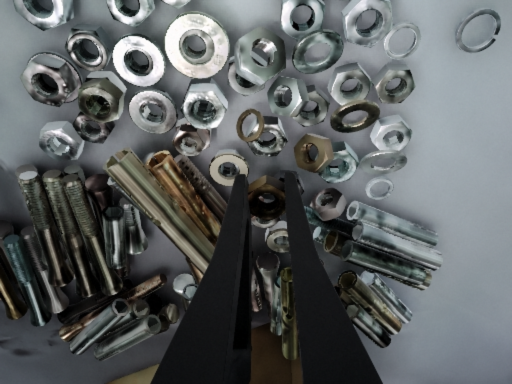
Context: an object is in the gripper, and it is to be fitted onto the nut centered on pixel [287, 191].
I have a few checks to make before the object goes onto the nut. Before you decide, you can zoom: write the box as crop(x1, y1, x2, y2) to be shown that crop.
crop(210, 140, 330, 260)
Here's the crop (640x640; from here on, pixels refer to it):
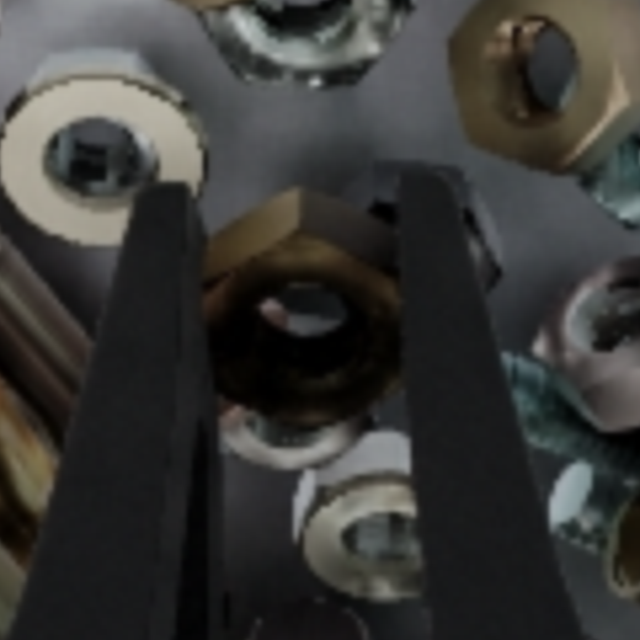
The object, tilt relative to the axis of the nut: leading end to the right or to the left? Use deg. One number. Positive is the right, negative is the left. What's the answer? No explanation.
0
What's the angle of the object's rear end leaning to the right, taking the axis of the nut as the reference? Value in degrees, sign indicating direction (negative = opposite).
0
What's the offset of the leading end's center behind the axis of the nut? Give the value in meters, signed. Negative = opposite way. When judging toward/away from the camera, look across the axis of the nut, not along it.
-0.007
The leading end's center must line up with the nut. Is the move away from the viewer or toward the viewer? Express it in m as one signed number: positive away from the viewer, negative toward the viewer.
0.007
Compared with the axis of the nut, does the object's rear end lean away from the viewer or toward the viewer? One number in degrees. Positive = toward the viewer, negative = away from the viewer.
9
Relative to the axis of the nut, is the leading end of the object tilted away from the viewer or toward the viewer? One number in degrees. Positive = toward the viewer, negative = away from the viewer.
-9
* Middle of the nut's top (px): (412, 272)
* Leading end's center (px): (306, 284)
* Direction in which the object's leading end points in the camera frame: [0.03, -0.52, 0.85]
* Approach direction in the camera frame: [0.02, -0.64, 0.77]
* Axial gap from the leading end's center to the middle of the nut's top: 0.009 m
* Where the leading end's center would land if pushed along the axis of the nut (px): (306, 210)
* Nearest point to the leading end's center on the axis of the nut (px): (417, 347)
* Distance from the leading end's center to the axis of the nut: 0.010 m
